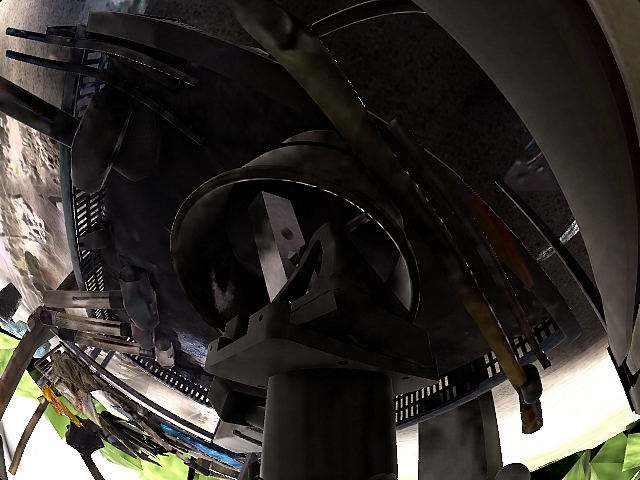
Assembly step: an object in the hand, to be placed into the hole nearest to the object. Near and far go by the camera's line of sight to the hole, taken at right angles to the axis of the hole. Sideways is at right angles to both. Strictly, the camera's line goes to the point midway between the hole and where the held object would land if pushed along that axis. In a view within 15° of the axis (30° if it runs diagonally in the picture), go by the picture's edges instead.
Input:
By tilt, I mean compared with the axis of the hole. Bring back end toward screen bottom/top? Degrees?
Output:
Toward screen top, 6.6°

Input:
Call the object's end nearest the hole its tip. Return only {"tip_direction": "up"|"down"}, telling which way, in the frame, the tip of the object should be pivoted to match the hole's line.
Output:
{"tip_direction": "down"}

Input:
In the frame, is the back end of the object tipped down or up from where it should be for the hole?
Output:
down

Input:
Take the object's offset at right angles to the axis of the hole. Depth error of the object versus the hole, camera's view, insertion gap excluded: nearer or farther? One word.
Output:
farther

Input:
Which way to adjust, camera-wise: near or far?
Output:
Near.

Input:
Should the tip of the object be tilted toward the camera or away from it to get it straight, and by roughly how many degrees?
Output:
Toward the camera, 12.2°

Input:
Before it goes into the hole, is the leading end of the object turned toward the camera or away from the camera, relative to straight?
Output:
away
